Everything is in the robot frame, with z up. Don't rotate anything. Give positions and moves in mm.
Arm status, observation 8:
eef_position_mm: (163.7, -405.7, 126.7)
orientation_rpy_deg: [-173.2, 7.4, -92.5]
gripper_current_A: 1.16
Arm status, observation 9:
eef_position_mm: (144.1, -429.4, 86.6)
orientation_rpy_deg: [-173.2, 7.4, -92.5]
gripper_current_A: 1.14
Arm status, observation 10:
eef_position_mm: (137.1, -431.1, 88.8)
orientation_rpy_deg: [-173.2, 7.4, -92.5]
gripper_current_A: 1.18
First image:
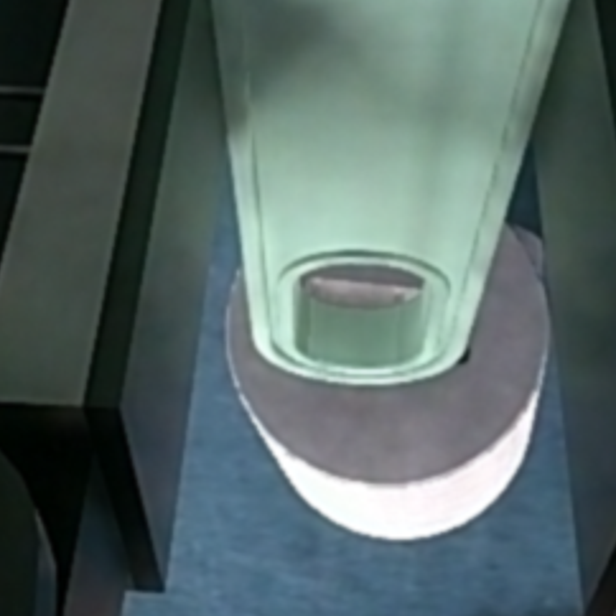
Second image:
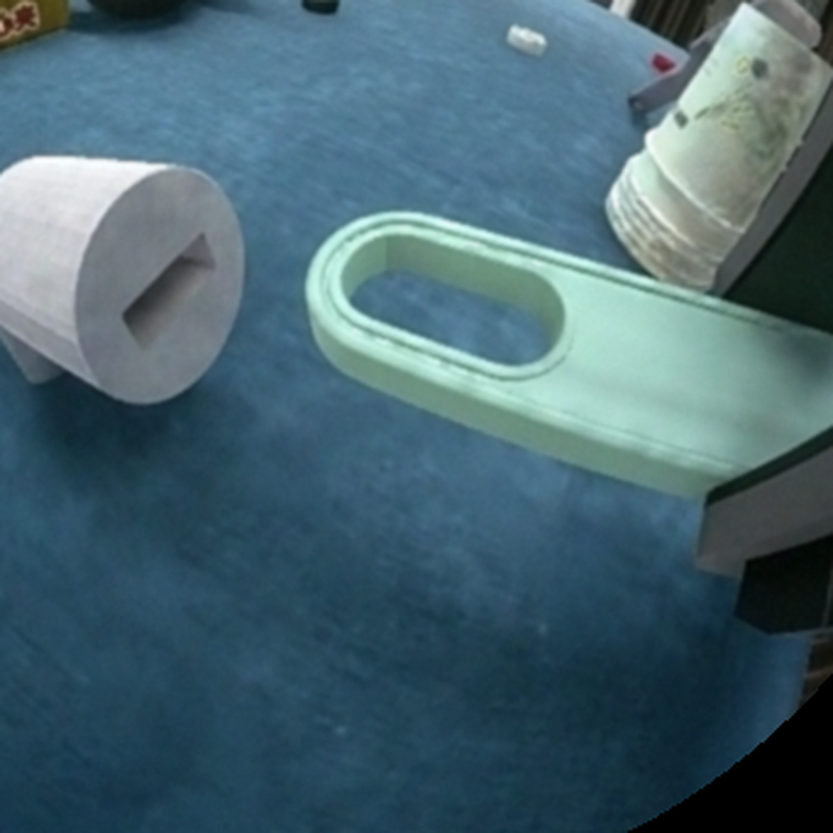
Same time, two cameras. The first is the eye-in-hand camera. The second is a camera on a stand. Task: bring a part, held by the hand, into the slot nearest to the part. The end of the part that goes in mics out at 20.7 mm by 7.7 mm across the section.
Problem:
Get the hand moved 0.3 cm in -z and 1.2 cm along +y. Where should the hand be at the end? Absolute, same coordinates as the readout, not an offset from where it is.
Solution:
(137.1, -419.1, 85.8)
